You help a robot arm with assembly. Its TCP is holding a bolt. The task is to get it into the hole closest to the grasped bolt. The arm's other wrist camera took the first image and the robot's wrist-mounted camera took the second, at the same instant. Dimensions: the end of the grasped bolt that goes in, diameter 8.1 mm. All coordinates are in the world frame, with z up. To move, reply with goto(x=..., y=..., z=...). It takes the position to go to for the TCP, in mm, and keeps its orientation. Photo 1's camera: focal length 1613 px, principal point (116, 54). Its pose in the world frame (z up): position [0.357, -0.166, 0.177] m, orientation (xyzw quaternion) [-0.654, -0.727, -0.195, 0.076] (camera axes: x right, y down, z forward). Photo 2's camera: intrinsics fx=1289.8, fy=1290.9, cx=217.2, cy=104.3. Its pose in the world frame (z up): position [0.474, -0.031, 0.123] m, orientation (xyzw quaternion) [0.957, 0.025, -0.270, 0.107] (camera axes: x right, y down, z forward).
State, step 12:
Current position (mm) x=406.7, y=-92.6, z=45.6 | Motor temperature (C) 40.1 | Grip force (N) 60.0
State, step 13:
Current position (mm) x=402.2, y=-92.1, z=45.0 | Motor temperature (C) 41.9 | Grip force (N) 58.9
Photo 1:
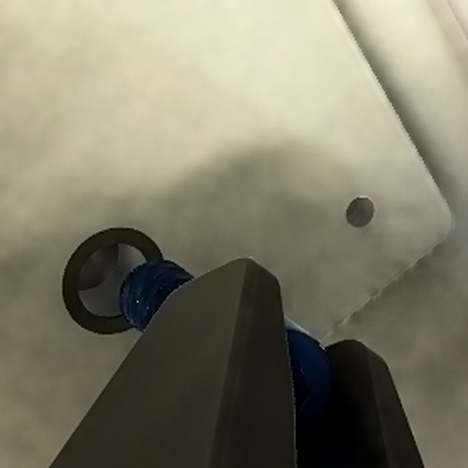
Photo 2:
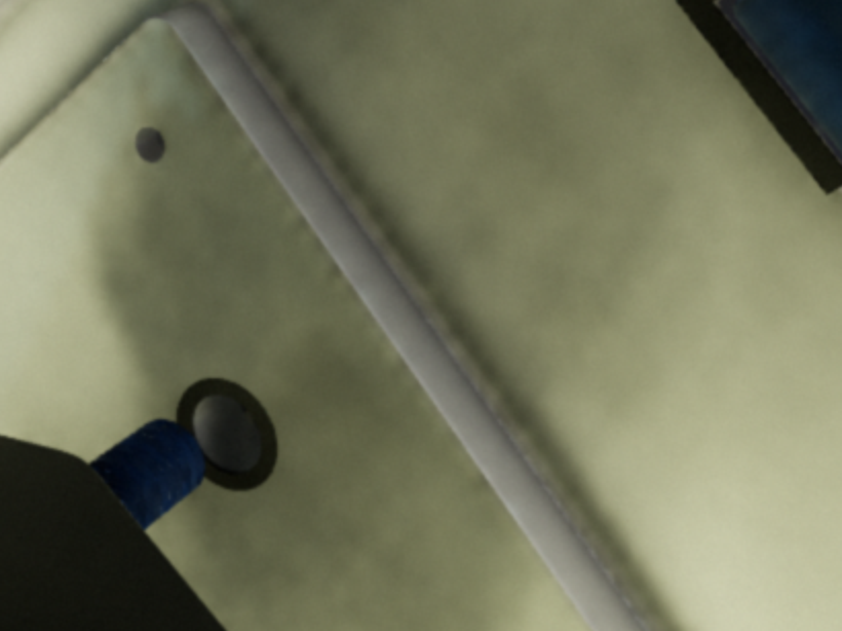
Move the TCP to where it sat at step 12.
goto(x=406.7, y=-92.6, z=45.6)

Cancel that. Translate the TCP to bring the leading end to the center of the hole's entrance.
goto(x=403.6, y=-93.1, z=36.7)

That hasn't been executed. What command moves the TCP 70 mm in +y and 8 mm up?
goto(x=402.2, y=-22.1, z=53.0)

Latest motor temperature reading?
41.9 C
